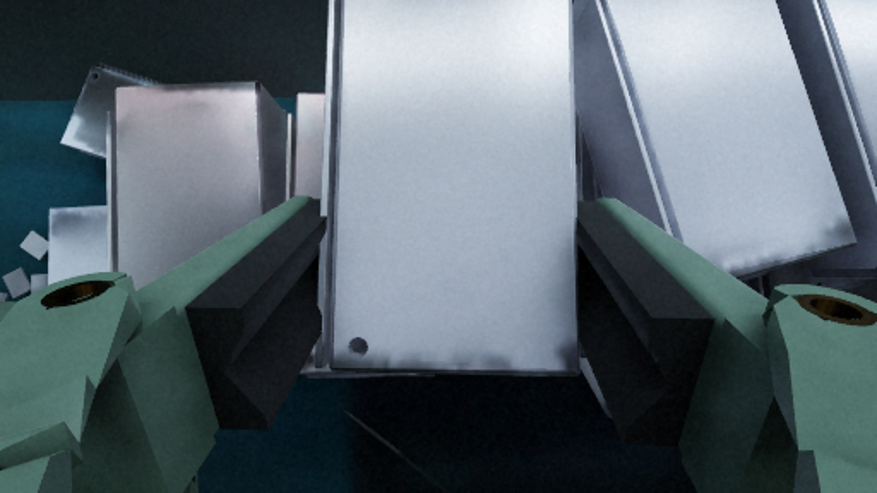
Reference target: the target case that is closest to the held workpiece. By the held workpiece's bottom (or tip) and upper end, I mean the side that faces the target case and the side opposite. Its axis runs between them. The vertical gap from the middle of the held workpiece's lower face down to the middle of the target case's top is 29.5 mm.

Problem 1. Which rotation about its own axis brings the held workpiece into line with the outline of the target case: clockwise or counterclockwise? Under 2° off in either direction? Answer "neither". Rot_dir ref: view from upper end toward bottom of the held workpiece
neither
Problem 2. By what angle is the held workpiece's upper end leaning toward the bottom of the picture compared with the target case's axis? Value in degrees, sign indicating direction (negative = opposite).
-1
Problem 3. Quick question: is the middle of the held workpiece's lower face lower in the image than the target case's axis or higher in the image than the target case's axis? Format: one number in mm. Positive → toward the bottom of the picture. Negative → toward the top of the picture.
5
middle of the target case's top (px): [513, 184]
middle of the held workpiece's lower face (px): [451, 177]
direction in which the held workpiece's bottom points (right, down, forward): [0.06, 0.09, 0.99]
